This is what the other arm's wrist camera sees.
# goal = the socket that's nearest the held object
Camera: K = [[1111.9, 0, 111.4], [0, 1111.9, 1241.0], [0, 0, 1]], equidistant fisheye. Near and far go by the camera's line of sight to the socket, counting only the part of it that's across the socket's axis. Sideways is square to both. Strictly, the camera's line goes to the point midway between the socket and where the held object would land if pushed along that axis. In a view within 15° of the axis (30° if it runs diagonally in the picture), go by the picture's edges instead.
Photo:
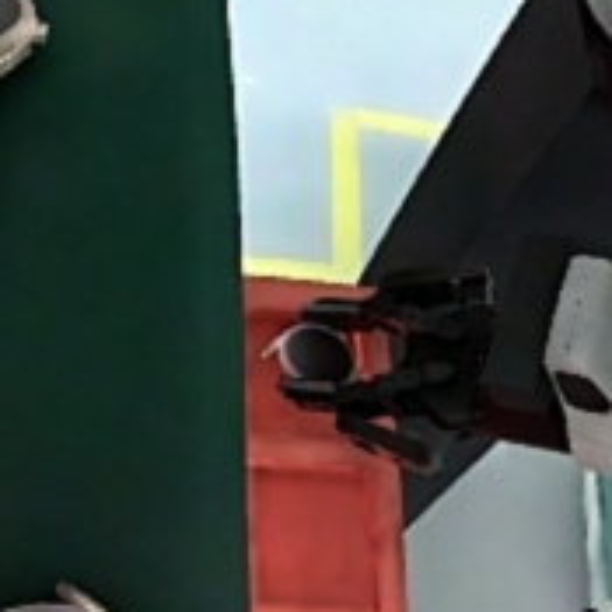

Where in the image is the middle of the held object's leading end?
(312, 363)
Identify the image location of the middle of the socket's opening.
(303, 374)
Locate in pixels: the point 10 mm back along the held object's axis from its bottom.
(320, 357)
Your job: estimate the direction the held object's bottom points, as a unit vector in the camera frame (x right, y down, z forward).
[-0.26, -0.30, 0.92]
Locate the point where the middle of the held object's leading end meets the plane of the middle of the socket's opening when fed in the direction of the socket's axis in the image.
(309, 369)
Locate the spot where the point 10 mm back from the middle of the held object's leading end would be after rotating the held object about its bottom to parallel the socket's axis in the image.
(316, 356)
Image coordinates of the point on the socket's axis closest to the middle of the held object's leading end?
(306, 367)
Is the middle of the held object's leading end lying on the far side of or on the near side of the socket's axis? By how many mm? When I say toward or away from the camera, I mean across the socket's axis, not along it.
Unclear from this view: probably between 2.0 mm to the near side and 9.0 mm to the far side. I'd look again from closer, or from another side.
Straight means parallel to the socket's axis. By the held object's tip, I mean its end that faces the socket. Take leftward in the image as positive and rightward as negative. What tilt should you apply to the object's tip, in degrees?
-11°
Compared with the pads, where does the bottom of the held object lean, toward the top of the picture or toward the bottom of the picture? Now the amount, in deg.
Unclear from this view: probably between 21° up and 32° down. A closer look or another angle would help.
